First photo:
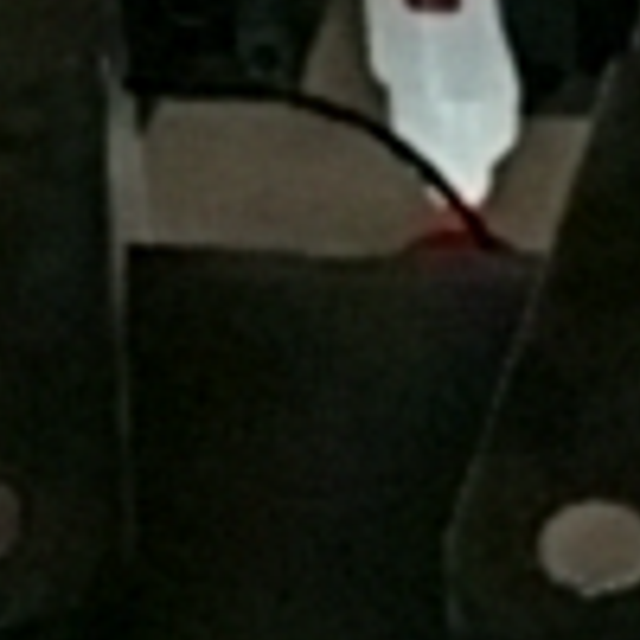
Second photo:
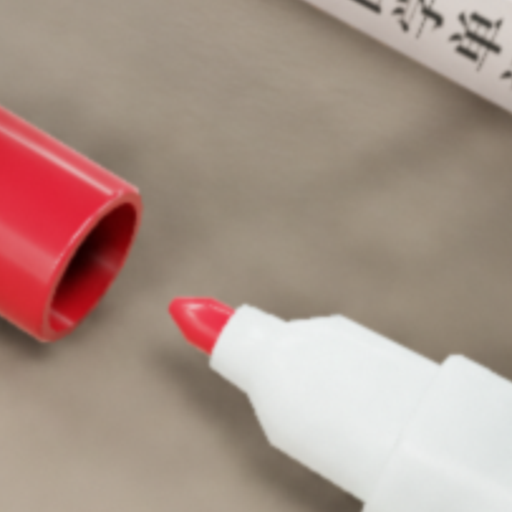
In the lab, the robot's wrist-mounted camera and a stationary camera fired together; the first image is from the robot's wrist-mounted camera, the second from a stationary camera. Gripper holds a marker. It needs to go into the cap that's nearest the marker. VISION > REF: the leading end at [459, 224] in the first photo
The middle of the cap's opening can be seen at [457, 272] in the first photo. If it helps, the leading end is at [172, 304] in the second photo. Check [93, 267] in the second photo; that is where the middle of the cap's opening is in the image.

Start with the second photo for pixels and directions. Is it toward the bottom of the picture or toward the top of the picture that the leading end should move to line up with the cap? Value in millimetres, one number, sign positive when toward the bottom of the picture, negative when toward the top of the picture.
0.9
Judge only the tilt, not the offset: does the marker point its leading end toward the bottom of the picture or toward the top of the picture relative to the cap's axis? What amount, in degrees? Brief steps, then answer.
Leading end at [172, 304]
20 mm back along its center line: [366, 413]
If it were straight, that would be at [362, 422]
The difference has a component of 9.4 px toward the top of the picture
At about 11.51 px/mm, that's 9.4 / 11.51 = 0.8 mm
Its rear end leans asin(0.8 / 20) = 2° that way, so its leading end points toward the bottom of the picture
So: 2° down
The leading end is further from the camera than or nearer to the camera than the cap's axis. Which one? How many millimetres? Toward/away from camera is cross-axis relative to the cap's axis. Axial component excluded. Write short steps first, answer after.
The second photo: leading end at [172, 304], cap at [93, 267]
The first photo: leading end at [459, 224], cap at [457, 272]
Let g be the gap along the axis, d the offset away from the second photo's camera, and s the offset downward in the second photo
s ≈ -0.9 mm
In the second photo it looks 7.8 mm out along the axis: 0.95 g + 0.3 d = 7.8
In the first photo it looks 0.5 mm across the axis (right is positive): -0.63 d + 0.77 s = 0.5
Solving: g = 8.8 mm, d = -1.9 mm
So: 1.9 mm nearer
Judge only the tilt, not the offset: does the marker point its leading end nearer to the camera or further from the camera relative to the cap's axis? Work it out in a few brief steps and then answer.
If it were straight, the marker would be seen about 76° from end-on
It's seen about 73° from end-on
Its rear end leans 76 - 73 = 3° nearer to the camera, so its leading end points further from the camera
So: further
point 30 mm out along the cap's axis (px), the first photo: [445, 60]
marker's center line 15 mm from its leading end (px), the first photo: [454, 123]
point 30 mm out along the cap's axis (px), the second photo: [369, 438]
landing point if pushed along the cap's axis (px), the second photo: [93, 255]
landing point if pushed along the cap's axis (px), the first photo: [463, 283]
